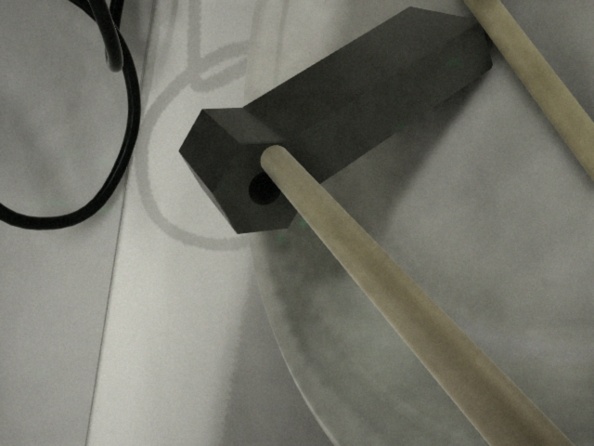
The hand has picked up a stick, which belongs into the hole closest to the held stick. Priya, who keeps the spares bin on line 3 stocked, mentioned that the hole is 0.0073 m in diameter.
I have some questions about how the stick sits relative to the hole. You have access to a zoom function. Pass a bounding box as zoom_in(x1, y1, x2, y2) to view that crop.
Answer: zoom_in(170, 10, 380, 220)
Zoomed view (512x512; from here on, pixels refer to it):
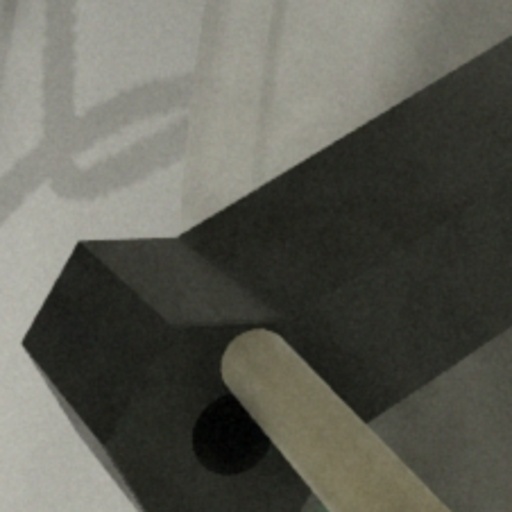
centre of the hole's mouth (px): (233, 434)
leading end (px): (253, 361)
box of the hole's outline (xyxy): [192, 393, 273, 475]
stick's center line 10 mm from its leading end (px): (296, 409)
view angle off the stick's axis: 26.7°
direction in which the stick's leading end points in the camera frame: [-0.33, -0.42, 0.84]
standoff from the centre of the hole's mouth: 9.9 mm
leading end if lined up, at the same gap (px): (277, 477)
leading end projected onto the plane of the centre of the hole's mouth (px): (210, 324)
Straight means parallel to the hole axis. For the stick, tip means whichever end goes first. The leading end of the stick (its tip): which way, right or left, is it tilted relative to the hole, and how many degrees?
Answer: Right, 3.7°
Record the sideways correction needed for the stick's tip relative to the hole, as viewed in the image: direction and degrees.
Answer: Left, 3.7°
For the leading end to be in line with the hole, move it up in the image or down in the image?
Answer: down
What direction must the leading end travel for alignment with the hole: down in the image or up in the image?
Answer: down
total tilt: 4.0°
